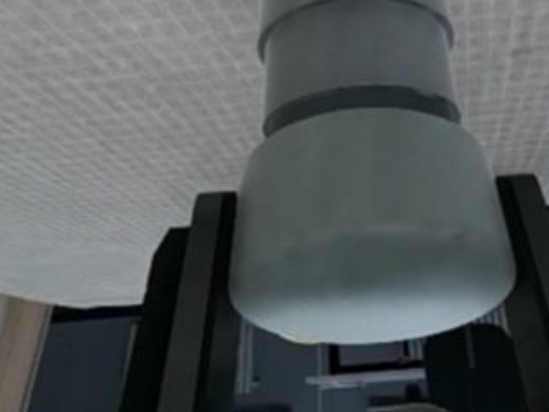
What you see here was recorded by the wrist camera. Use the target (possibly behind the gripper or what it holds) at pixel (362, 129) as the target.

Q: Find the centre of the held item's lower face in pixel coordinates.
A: (365,182)
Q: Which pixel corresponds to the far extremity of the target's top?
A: (364,162)
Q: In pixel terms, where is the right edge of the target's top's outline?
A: (460,122)
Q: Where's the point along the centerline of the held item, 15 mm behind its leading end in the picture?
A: (370,255)
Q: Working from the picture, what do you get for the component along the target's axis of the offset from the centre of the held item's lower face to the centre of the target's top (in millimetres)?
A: 13.4
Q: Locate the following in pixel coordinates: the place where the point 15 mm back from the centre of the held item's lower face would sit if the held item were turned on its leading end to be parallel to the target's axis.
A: (371,260)
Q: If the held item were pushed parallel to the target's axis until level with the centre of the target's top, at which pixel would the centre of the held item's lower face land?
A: (361,121)
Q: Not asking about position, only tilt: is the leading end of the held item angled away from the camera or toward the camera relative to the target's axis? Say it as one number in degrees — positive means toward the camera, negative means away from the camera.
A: -12
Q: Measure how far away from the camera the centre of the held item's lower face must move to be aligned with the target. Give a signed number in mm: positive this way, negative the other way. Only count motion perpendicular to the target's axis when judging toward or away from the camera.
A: 4.6
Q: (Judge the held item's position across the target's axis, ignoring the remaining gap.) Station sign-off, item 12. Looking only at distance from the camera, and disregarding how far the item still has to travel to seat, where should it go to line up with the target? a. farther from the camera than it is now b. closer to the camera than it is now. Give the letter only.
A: a
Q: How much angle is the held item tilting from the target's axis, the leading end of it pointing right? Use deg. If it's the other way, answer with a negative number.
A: 0
